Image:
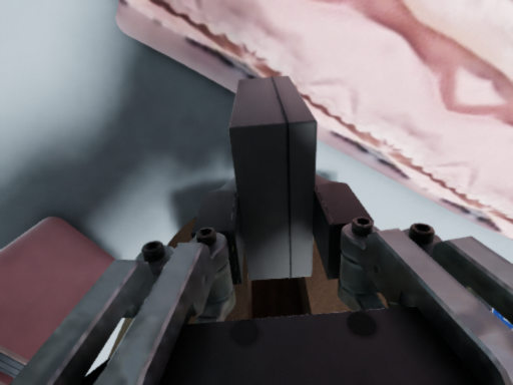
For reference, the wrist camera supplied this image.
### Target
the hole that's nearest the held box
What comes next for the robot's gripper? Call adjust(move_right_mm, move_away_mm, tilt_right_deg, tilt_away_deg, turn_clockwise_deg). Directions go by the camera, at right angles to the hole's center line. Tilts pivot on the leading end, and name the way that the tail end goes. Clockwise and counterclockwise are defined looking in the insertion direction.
adjust(-0.4, -22.2, 1, -6, 0)
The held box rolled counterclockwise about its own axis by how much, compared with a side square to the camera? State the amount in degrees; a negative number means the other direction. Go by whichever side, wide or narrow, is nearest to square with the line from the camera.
2
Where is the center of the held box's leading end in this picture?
(274, 223)
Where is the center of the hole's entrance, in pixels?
(275, 268)
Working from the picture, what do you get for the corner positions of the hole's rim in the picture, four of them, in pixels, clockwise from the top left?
(247, 217), (292, 214), (318, 347), (248, 351)
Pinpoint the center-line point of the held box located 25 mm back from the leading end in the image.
(272, 184)
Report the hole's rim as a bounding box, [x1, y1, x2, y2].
[247, 214, 318, 351]
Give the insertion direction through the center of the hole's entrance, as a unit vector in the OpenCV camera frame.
[0.06, 0.79, 0.62]
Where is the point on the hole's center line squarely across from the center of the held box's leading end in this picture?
(274, 254)
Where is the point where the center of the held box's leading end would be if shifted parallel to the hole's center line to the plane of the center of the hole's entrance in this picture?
(274, 236)
